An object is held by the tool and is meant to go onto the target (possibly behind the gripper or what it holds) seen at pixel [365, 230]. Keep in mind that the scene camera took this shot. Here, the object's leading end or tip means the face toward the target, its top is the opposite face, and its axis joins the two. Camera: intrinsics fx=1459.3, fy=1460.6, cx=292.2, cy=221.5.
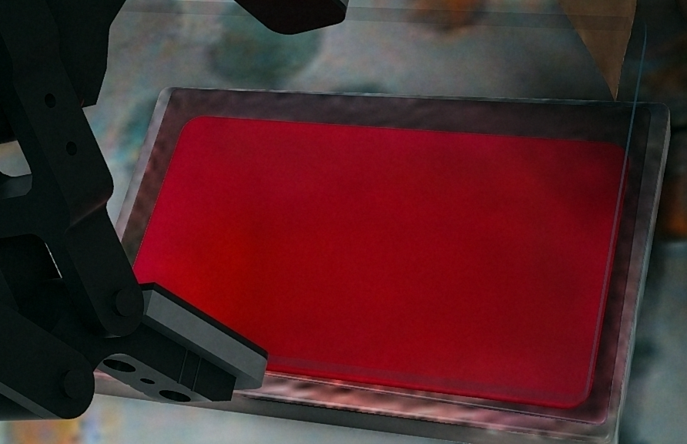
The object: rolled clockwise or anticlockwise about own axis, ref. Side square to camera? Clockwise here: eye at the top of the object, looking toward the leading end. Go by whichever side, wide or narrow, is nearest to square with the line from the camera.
Clockwise
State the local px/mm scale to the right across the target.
4.3
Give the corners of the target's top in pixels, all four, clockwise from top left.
(173, 74), (654, 106), (605, 423), (80, 352)
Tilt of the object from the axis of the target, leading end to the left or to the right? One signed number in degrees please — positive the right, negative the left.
0
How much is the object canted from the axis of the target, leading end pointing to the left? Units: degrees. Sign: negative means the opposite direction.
0
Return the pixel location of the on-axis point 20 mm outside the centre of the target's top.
(347, 185)
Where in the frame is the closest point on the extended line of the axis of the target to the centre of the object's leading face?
(340, 168)
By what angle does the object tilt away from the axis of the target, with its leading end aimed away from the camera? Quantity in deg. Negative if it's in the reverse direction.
5
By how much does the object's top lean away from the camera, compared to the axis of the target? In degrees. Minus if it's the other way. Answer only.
-5
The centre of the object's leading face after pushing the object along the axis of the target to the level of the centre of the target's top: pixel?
(347, 241)
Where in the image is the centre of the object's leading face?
(321, 180)
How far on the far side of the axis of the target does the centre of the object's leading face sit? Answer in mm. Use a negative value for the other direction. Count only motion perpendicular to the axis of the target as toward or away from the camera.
-1
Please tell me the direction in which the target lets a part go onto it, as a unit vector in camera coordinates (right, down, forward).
[0.24, 0.50, 0.84]
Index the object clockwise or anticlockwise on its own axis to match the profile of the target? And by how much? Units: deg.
Clockwise, 1°
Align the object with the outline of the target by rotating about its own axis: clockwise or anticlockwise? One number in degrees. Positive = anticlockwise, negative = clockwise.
-1
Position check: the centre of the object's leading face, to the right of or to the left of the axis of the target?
Left
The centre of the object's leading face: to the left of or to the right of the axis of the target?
Left
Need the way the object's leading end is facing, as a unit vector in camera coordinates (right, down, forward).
[0.21, 0.43, 0.88]
